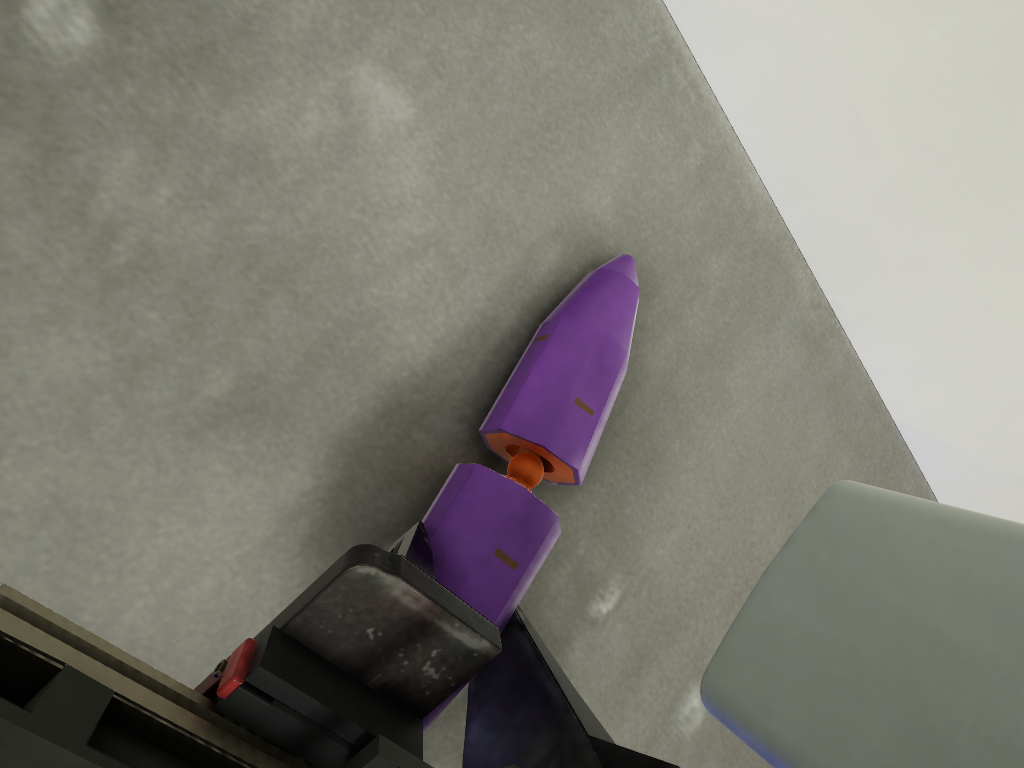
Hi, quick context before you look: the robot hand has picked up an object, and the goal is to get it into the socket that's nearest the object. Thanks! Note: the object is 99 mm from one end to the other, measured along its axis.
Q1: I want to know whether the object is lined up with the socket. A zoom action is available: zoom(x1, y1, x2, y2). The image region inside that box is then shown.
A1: zoom(460, 410, 630, 580)
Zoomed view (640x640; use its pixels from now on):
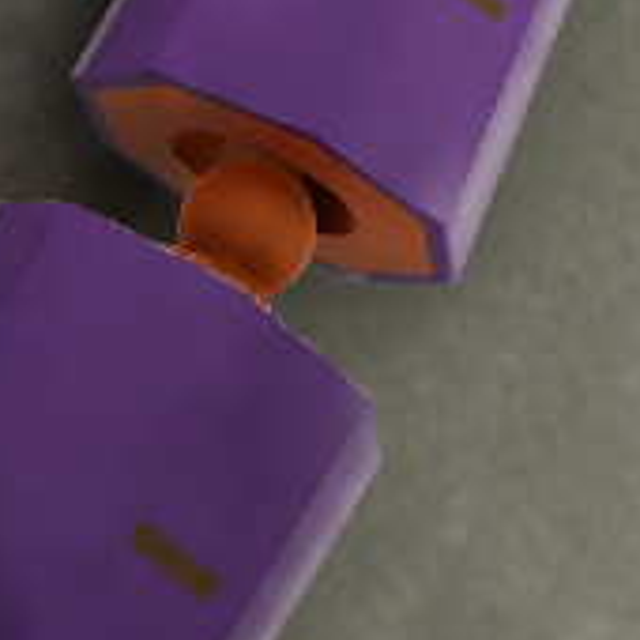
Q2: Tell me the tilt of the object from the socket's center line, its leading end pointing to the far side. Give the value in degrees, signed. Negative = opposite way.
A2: 3
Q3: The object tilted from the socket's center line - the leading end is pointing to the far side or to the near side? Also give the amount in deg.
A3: 3 degrees to the far side
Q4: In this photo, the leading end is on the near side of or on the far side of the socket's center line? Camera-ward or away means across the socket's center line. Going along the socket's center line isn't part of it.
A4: Near side
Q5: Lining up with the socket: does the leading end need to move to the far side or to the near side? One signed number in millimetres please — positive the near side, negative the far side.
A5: -6.9
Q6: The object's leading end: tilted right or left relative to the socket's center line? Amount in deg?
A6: 5 degrees right
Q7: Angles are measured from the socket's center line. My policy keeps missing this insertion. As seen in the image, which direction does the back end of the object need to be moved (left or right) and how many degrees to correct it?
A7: Right, 5 degrees
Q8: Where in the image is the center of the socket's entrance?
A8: (263, 182)
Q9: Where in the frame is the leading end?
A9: (280, 172)
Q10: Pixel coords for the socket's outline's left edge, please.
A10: (173, 137)
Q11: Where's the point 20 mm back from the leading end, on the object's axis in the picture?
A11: (153, 383)
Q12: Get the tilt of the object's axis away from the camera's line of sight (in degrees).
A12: 71
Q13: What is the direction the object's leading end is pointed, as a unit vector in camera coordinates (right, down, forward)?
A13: [0.51, -0.77, 0.40]
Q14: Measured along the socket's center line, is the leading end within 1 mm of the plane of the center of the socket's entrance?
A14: Yes
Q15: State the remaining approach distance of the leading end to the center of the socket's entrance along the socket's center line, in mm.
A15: 0.6 mm
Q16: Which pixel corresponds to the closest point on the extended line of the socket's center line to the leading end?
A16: (260, 188)
